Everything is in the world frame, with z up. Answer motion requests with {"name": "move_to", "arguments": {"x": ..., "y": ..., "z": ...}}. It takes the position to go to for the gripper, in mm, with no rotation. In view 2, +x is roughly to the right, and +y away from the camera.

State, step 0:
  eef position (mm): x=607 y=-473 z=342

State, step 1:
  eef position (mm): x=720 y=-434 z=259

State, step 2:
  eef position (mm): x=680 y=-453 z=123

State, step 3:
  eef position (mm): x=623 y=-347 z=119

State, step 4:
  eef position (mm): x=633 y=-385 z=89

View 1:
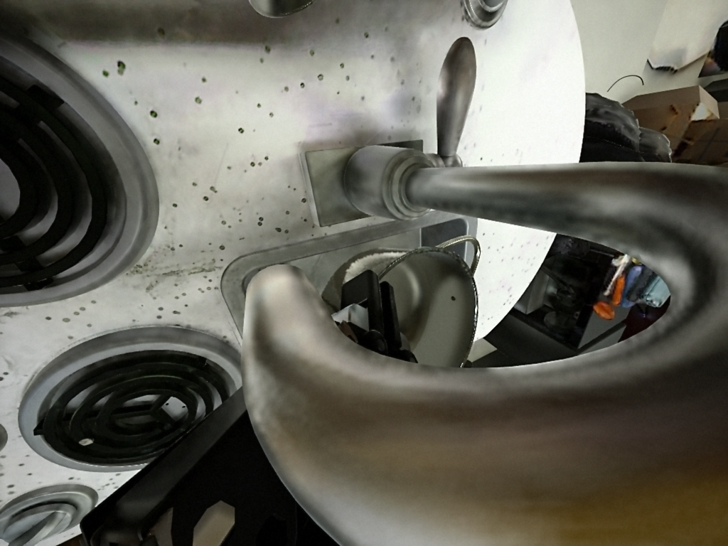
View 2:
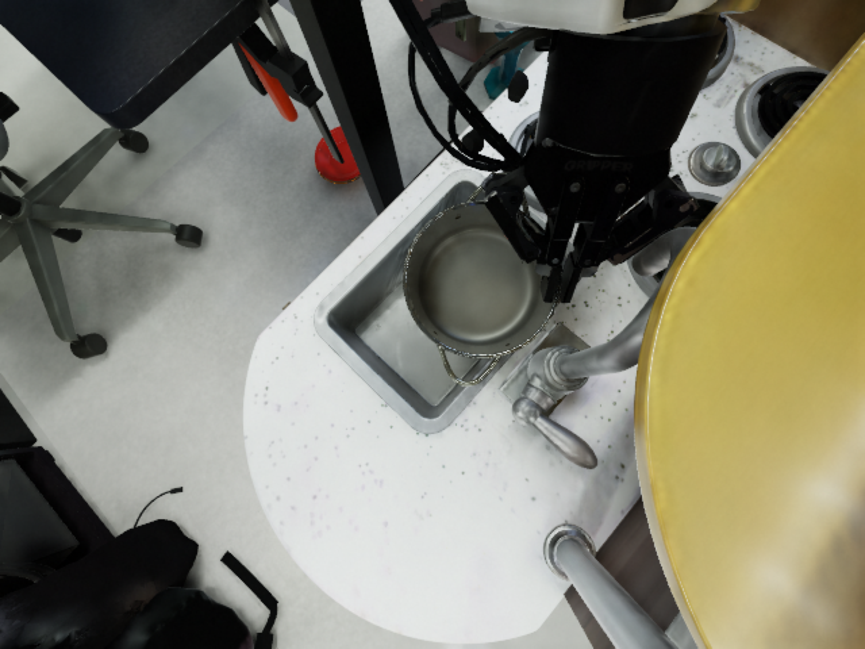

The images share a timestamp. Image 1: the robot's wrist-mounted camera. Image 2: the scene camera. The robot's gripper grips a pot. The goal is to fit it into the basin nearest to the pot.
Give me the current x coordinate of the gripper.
633
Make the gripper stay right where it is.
{"name": "move_to", "arguments": {"x": 633, "y": -385, "z": 89}}
